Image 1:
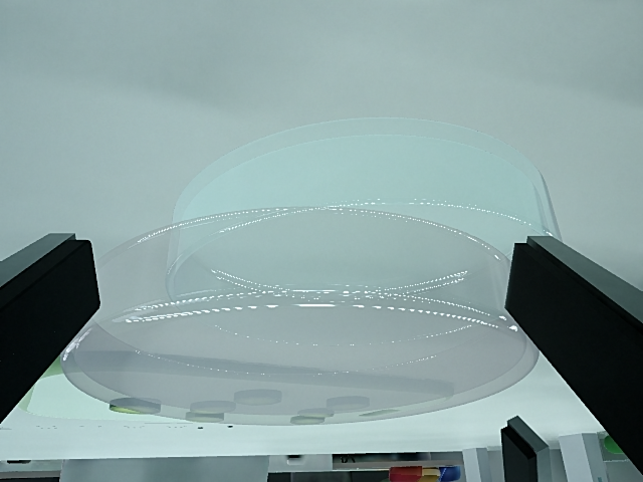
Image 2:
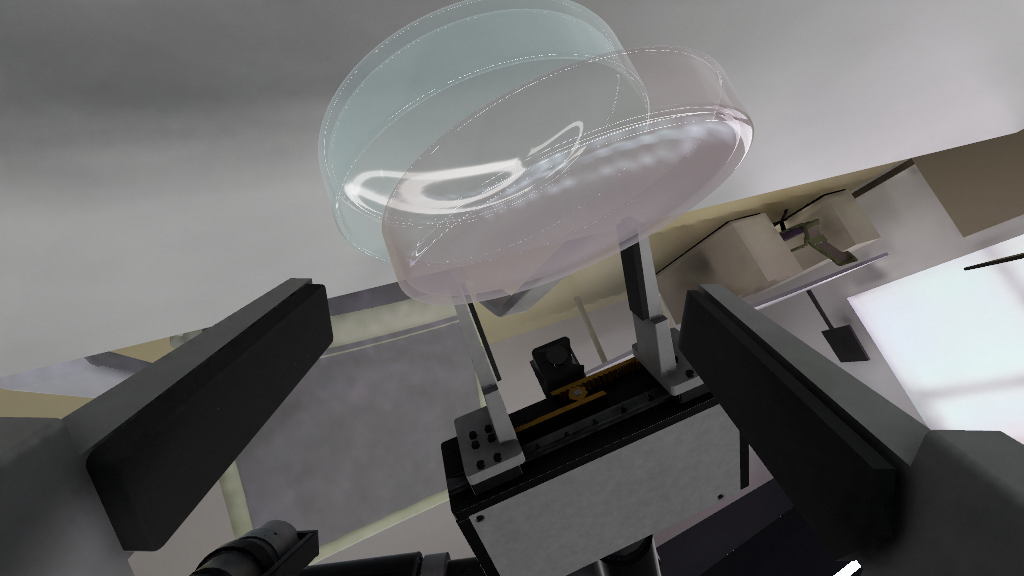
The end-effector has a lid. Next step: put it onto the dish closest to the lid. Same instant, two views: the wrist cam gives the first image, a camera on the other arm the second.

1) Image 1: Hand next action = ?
Swing the lid's tail end 3 deg further from the camera, pivoting on its leading end. Shift the lid 15 mm to the right. Then push it straight on.
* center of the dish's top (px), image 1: (361, 298)
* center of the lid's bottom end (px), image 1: (303, 320)
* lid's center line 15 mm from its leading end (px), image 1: (304, 380)
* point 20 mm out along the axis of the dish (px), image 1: (367, 377)
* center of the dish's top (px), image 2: (500, 190)
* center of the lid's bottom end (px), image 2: (552, 188)
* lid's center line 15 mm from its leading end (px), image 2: (571, 231)
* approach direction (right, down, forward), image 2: [-0.35, -0.89, 0.27]
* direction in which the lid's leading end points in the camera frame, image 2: [-0.36, -0.91, 0.22]
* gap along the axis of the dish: 5 mm
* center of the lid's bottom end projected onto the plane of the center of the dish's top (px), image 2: (545, 174)
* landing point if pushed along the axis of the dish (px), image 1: (303, 300)
